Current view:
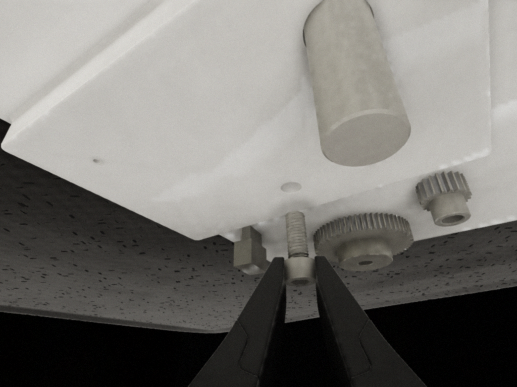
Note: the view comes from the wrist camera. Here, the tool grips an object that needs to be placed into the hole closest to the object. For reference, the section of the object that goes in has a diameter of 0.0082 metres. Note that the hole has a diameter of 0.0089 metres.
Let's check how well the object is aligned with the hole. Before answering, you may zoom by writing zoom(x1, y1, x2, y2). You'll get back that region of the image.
zoom(230, 150, 370, 290)
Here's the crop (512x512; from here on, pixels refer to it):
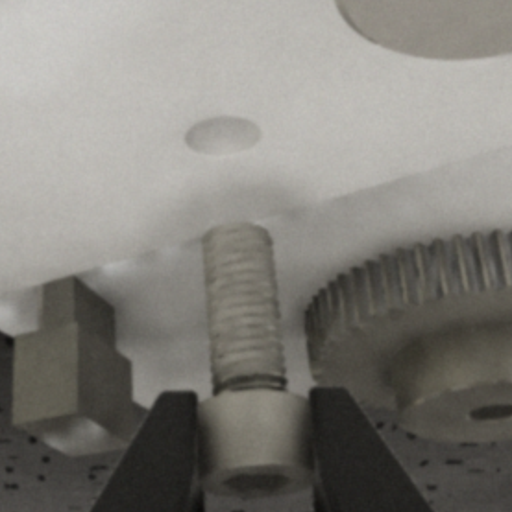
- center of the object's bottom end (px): [236, 238]
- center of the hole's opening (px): [223, 138]
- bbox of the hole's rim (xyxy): [185, 117, 260, 157]
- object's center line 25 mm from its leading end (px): [255, 450]
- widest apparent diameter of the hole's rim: 75 px
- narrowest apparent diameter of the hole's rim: 39 px
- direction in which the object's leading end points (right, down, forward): [-0.02, -0.86, 0.51]
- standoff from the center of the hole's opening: 12.6 mm
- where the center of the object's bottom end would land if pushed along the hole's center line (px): [229, 146]
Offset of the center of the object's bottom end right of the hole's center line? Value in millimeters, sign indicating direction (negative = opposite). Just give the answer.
0.6
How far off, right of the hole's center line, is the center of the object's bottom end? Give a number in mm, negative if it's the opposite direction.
0.6
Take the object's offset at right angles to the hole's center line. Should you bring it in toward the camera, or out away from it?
In toward the camera
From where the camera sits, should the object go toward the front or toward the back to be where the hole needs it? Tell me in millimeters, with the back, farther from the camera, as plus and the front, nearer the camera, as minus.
-2.0 mm
